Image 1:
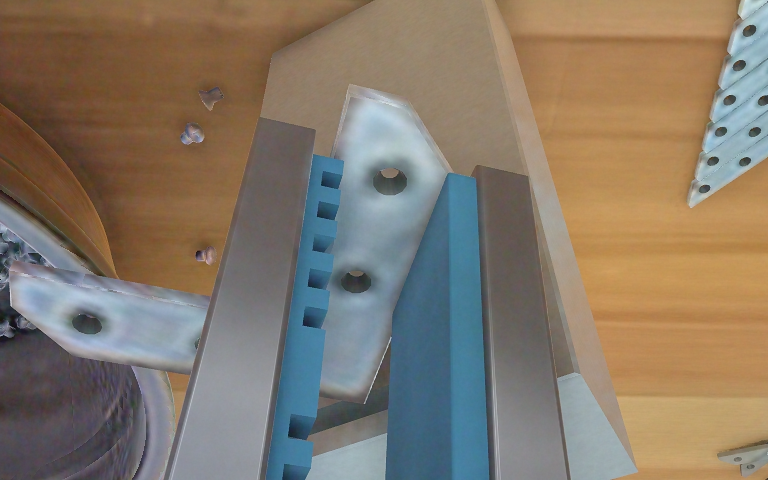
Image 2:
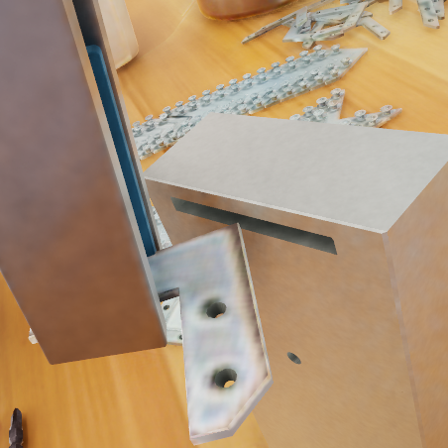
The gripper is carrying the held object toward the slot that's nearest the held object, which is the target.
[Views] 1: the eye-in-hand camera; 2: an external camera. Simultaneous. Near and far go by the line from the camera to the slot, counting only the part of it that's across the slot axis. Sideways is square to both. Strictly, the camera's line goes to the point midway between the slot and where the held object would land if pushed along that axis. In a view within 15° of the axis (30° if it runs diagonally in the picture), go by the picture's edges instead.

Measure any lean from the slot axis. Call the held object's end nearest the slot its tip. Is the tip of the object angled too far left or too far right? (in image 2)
Too far left

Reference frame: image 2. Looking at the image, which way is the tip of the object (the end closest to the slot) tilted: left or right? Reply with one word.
left

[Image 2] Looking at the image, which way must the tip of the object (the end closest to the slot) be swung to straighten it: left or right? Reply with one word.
right
